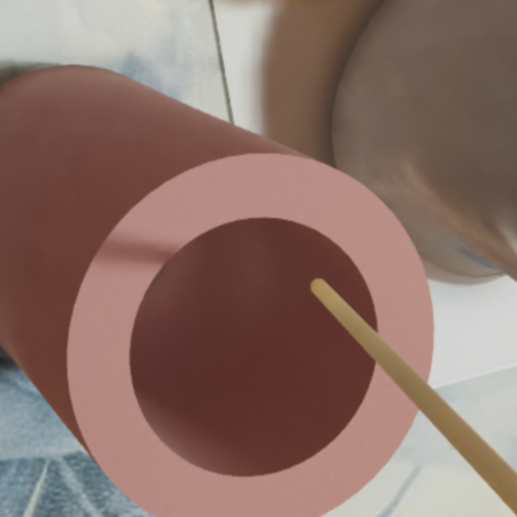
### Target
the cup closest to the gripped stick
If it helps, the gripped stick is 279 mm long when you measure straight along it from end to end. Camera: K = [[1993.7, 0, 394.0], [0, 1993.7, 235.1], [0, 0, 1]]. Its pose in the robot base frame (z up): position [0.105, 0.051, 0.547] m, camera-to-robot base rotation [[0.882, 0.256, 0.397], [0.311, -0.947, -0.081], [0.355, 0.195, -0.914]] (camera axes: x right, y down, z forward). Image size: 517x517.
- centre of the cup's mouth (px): [257, 348]
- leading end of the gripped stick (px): [318, 286]
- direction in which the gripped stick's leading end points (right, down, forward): [-0.15, -0.10, 0.98]
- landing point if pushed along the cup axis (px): [284, 263]
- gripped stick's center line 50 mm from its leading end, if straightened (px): [412, 350]
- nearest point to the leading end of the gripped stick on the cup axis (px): [290, 376]

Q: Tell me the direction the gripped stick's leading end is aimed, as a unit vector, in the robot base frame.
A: [0.23, -0.04, -0.97]

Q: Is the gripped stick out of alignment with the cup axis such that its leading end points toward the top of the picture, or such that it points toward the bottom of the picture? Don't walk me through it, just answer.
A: down

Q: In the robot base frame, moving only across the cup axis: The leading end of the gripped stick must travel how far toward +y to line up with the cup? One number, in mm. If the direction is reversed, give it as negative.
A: -18.3

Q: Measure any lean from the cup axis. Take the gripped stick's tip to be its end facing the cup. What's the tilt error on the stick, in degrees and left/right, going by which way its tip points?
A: 12° right

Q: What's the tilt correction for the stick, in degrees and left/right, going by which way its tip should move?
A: 12° left

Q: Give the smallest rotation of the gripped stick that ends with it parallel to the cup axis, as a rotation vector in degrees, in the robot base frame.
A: [2, 13, 0]

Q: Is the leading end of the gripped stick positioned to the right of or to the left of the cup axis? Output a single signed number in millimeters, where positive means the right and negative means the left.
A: 5.9

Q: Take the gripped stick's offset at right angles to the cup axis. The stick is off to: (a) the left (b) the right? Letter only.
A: b

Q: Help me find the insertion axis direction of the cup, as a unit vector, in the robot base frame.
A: [0.00, 0.00, -1.00]

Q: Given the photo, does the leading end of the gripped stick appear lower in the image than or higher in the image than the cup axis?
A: higher

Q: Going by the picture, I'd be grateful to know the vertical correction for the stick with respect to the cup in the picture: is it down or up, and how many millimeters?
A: Down, 17.3 mm

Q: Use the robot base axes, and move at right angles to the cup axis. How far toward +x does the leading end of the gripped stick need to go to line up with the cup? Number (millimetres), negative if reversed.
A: 0.1
